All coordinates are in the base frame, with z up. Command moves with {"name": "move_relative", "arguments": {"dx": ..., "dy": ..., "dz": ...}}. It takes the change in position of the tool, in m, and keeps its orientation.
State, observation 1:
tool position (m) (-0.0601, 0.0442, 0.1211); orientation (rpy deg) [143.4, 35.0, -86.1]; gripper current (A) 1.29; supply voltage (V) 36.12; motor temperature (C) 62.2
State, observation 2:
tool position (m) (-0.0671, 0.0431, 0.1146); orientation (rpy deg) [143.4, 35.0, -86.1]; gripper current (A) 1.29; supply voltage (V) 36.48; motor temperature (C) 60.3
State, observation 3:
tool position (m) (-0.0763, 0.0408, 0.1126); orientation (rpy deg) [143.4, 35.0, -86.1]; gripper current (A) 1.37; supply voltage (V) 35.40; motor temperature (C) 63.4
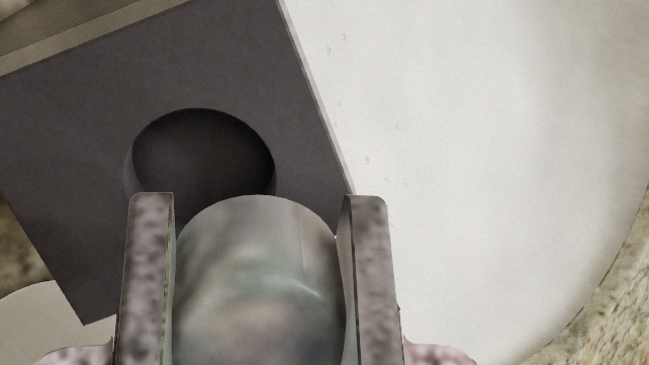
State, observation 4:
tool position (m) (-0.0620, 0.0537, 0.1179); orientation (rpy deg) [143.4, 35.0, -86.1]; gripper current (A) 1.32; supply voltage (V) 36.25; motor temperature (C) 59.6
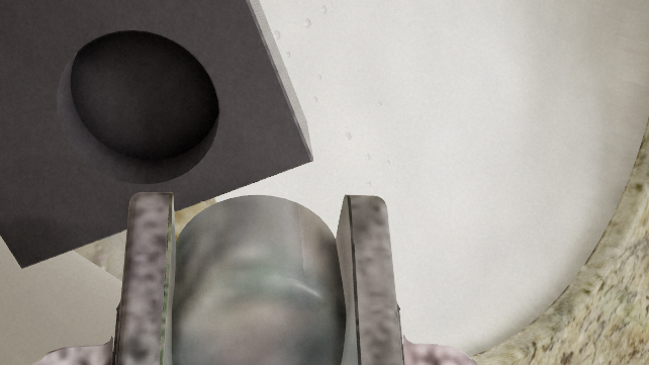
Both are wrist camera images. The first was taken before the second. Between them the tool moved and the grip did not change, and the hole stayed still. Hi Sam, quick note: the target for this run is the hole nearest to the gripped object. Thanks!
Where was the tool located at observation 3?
(-0.0763, 0.0408, 0.1126)
